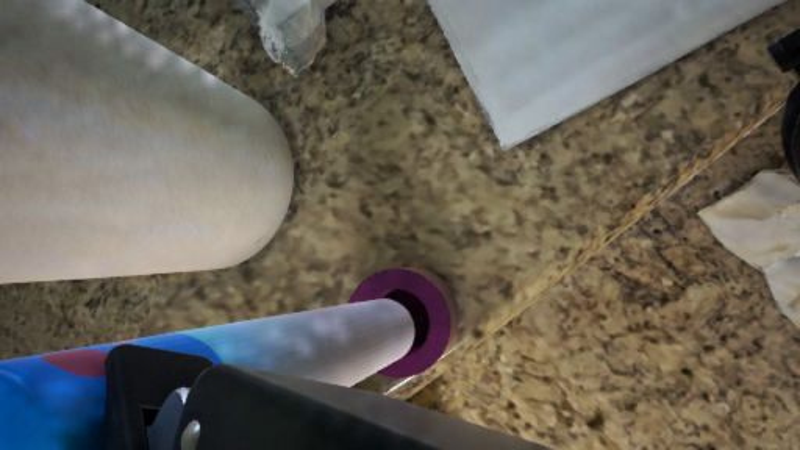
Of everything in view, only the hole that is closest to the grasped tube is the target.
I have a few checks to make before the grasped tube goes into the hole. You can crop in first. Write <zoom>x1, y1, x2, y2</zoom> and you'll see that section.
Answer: <zoom>240, 210, 480, 450</zoom>
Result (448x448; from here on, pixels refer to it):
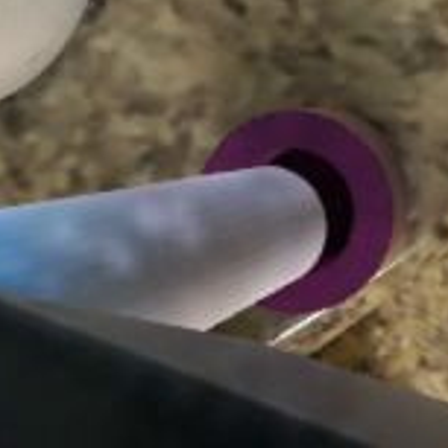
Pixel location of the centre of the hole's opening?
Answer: [292, 212]
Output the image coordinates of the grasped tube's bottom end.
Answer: [271, 224]
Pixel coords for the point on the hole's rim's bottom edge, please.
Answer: [292, 276]
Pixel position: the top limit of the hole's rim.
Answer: [292, 148]
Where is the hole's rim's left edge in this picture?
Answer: [230, 210]
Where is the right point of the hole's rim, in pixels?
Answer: [355, 213]
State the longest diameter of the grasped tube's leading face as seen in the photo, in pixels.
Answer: 118 px
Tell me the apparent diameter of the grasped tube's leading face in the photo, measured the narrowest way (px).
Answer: 109 px
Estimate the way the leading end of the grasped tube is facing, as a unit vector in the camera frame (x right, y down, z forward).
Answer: [0.28, 0.06, 0.96]
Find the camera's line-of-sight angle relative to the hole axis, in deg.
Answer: 14.7 degrees
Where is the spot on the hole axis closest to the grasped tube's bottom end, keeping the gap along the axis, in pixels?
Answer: [272, 222]
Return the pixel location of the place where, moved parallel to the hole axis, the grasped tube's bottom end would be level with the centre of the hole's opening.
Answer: [291, 213]
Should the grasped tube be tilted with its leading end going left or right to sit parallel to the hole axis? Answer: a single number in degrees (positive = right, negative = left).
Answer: -3.6
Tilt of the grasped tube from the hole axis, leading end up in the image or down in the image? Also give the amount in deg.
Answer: down, 0.7 degrees
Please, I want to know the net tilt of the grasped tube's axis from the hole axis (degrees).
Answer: 3.7 degrees
